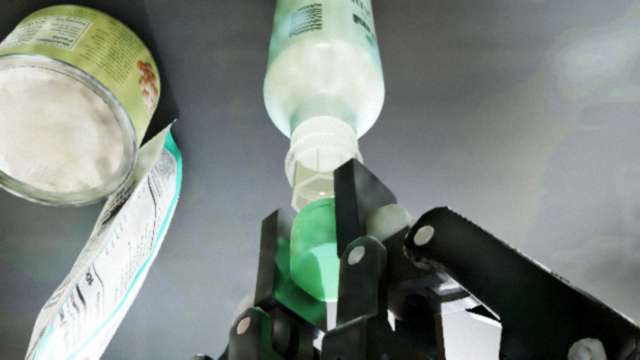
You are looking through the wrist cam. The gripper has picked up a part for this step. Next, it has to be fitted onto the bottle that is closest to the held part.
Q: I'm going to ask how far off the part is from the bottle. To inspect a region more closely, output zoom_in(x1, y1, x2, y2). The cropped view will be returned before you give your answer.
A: zoom_in(240, 140, 380, 280)
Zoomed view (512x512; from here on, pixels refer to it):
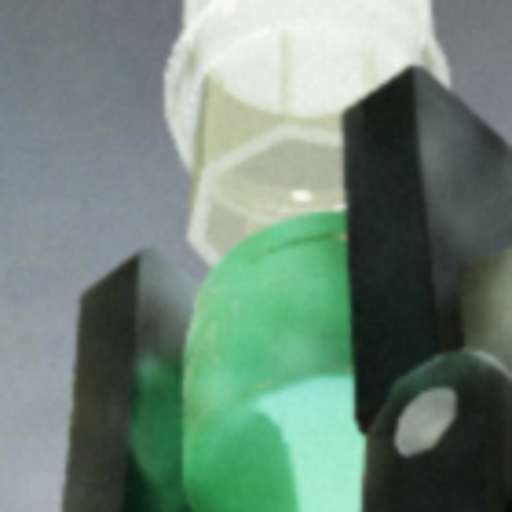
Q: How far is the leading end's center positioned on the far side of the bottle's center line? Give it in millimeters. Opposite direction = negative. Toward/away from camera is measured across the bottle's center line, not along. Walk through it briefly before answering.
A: Leading end at (343, 327), bottle at (307, 221)
Gap along the axis ≈ 8.7 mm
Pushed straight on, it lands at (341, 260)
Its miss has a component of 39.3 px away from the camera
Scale that way ≈ 9.08 px/mm
Offset = 39.3 / 9.08 = 4.3 mm
Answer: 4.3
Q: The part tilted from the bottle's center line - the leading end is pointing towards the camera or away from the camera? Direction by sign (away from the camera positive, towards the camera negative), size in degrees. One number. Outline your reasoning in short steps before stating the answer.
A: If it were straight, the part would be seen about 42° from end-on
It's seen about 41° from end-on
Its rear end leans 42 - 41 = 1° towards the camera, so its leading end points away from the camera
Answer: 1
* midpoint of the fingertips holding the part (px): (322, 242)
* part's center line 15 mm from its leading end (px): (346, 455)
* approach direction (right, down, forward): [0.00, -0.60, 0.80]
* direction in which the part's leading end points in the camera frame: [0.00, -0.60, 0.80]
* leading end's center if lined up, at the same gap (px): (307, 288)
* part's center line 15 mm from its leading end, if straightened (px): (345, 456)
